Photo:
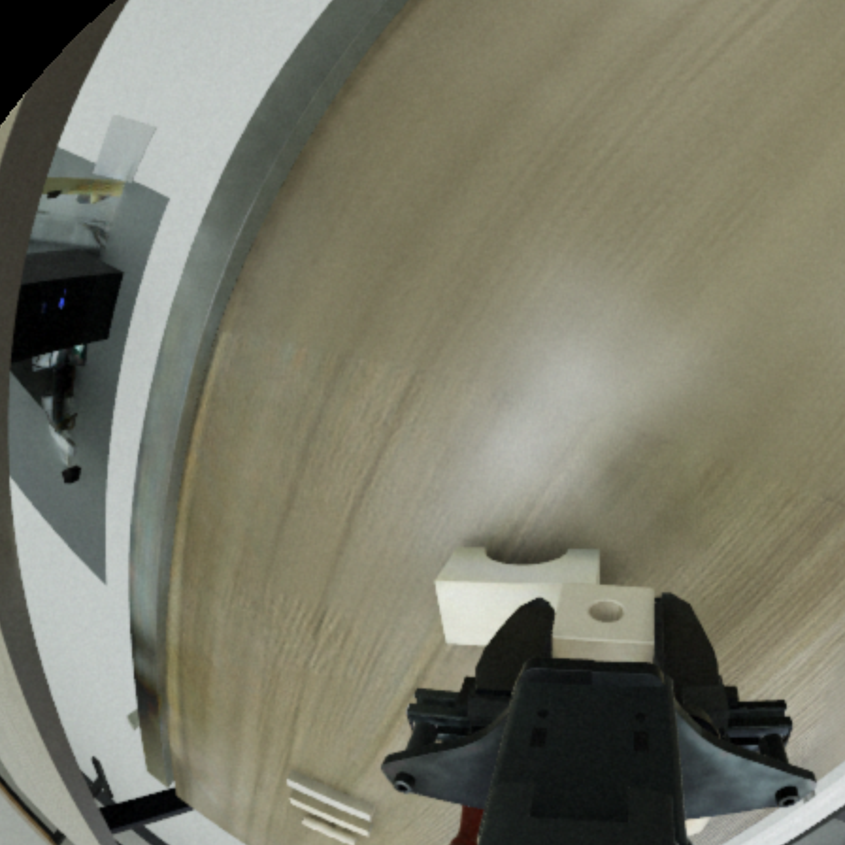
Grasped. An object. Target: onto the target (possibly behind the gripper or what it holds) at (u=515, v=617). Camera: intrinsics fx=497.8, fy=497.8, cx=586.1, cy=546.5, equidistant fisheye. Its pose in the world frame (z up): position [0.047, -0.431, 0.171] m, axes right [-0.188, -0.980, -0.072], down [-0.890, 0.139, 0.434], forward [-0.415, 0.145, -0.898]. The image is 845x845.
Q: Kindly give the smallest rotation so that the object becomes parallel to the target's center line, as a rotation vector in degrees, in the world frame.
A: [0, 3, 0]
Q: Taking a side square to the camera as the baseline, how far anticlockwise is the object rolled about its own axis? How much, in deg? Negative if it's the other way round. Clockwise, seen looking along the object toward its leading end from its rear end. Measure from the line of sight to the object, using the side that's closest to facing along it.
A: 0
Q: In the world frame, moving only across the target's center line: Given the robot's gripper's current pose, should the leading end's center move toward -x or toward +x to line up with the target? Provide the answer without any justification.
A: -x
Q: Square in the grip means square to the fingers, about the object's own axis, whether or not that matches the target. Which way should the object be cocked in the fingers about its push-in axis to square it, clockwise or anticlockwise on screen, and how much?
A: anticlockwise, 3°
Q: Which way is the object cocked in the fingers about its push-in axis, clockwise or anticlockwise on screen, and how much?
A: clockwise, 3°
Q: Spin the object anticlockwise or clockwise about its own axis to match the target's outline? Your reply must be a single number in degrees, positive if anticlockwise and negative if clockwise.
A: 3
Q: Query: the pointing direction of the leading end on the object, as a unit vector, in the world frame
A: [0.06, -0.01, -1.00]
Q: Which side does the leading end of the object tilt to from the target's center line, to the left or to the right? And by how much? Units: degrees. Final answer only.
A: Left, 1 degree
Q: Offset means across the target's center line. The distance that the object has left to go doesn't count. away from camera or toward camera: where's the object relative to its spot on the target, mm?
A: toward camera, 16 mm
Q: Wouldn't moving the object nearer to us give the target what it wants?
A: No
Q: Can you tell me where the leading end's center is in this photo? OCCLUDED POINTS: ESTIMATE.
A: (605, 618)
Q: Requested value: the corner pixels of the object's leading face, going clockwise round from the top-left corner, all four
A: (561, 580), (654, 586), (645, 652), (561, 646)
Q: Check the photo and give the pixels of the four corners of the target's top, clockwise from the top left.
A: (434, 580), (596, 585), (597, 651), (446, 643)
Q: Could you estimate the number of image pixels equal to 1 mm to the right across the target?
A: 2.7
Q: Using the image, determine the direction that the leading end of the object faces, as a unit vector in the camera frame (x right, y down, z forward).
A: [0.07, -0.48, 0.87]
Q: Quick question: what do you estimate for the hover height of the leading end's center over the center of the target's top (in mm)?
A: 11 mm
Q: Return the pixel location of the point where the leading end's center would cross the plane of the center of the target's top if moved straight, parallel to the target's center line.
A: (606, 600)
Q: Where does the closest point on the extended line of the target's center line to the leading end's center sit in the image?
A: (509, 634)
